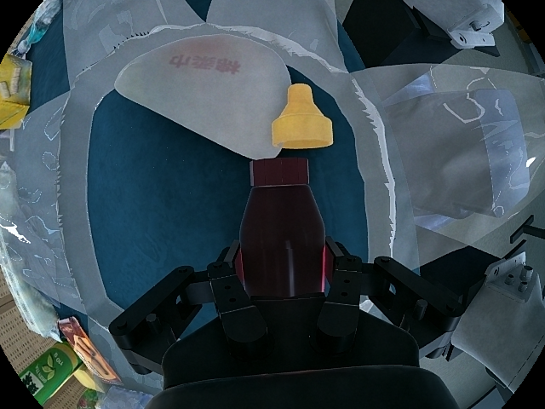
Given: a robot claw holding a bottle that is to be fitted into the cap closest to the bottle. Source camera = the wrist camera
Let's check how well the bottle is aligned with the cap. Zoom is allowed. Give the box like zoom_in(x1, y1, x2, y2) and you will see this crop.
zoom_in(140, 80, 420, 360)
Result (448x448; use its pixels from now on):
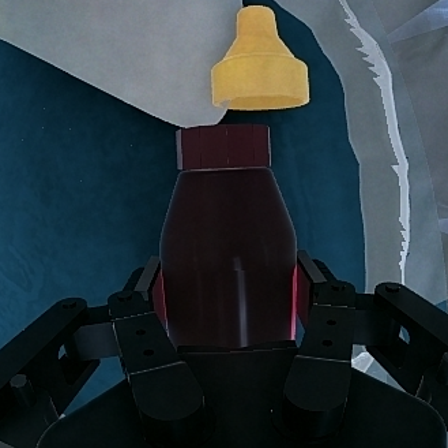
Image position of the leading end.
(222, 129)
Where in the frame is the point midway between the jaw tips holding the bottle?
(228, 276)
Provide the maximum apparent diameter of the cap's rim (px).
86
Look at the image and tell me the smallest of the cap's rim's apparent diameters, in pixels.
13
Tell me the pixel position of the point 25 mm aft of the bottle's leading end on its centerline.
(225, 191)
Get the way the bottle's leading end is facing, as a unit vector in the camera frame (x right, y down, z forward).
[-0.05, -0.99, -0.11]
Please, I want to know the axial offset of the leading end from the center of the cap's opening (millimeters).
12.1
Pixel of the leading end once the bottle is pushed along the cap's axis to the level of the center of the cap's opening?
(221, 99)
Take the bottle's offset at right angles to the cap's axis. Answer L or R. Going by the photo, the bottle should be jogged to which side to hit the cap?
R
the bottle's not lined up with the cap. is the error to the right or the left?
to the left
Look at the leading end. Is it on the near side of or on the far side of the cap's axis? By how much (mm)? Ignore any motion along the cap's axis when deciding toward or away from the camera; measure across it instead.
Hard to tell from this view: probably between 18.0 mm to the near side and 2.0 mm to the near side. I'd look again from closer, or from another side.
